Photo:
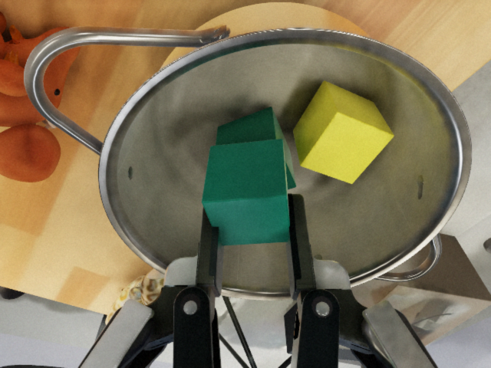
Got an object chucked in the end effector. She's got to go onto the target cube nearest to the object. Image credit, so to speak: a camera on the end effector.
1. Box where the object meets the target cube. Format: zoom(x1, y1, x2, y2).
zoom(150, 80, 370, 300)
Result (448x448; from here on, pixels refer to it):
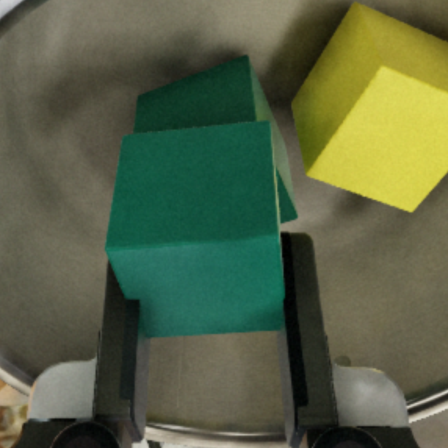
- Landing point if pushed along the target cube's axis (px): [205, 169]
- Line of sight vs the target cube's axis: 40 degrees
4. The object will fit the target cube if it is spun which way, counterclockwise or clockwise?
counterclockwise
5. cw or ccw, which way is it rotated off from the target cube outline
cw
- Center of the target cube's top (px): [216, 194]
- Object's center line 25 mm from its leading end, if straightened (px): [207, 264]
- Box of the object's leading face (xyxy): [121, 118, 280, 228]
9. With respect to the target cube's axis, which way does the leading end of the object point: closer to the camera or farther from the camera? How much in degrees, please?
Closer, 6 degrees
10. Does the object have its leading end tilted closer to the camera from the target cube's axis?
Yes
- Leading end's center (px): [205, 178]
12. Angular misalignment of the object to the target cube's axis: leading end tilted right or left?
Right
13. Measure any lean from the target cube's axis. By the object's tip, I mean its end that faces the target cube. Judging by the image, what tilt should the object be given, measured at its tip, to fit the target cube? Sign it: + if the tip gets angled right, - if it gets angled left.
-2°
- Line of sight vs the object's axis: 45 degrees
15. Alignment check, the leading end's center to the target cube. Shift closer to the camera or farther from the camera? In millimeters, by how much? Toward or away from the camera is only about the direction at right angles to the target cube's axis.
Farther, 7.3 mm
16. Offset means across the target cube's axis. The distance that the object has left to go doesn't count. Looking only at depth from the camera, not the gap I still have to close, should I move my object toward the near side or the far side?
Toward the far side.
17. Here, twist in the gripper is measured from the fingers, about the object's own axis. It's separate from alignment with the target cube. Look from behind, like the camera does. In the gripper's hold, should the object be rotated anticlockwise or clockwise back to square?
It should be rotated clockwise by 7 degrees.
